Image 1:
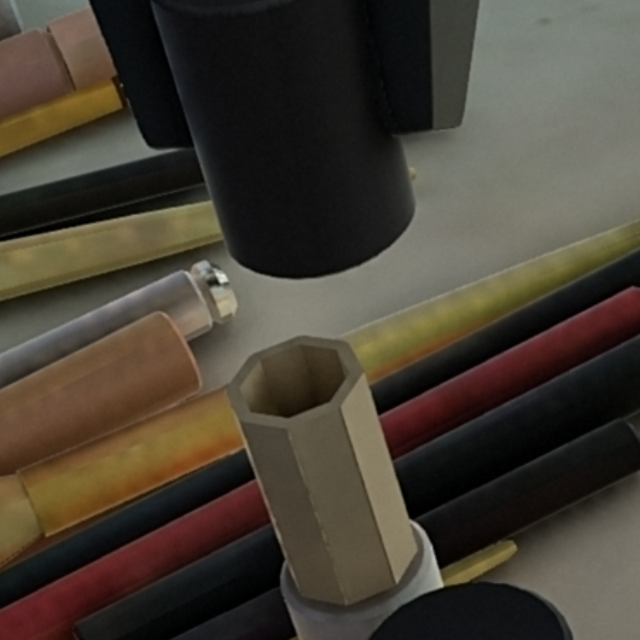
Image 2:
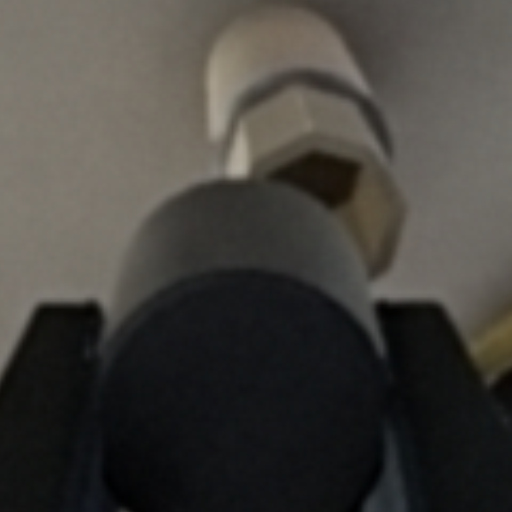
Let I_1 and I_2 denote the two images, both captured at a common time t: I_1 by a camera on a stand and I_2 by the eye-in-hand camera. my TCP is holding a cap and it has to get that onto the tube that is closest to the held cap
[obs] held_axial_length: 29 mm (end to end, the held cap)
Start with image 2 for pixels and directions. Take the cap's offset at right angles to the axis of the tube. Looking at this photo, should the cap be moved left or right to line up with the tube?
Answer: It should be moved right.
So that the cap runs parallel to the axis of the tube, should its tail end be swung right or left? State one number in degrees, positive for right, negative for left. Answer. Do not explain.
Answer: 1
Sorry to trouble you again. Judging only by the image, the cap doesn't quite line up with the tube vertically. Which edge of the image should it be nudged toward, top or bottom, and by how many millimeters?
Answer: Top, 2 mm
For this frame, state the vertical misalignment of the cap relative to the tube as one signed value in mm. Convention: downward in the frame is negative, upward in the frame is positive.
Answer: -2 mm
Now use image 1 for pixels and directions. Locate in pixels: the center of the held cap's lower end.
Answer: (321, 224)
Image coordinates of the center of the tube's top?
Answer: (294, 380)
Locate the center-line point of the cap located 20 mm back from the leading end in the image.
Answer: (272, 43)
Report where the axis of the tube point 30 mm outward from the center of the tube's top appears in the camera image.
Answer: (213, 132)
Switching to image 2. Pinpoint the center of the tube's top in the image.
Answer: (319, 218)
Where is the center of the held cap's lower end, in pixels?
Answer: (241, 299)
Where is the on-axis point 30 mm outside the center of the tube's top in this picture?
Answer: (345, 313)
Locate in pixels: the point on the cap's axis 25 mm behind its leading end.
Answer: (241, 402)
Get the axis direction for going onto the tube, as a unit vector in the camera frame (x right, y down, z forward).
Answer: [0.05, -0.23, 0.97]
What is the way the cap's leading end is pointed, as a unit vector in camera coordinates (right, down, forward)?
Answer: [0.07, -0.24, 0.97]
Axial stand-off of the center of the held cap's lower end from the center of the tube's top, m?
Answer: 0.017 m
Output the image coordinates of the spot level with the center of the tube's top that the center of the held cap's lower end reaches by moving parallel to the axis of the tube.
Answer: (236, 246)
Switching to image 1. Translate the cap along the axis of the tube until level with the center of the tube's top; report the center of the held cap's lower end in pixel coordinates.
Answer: (362, 361)
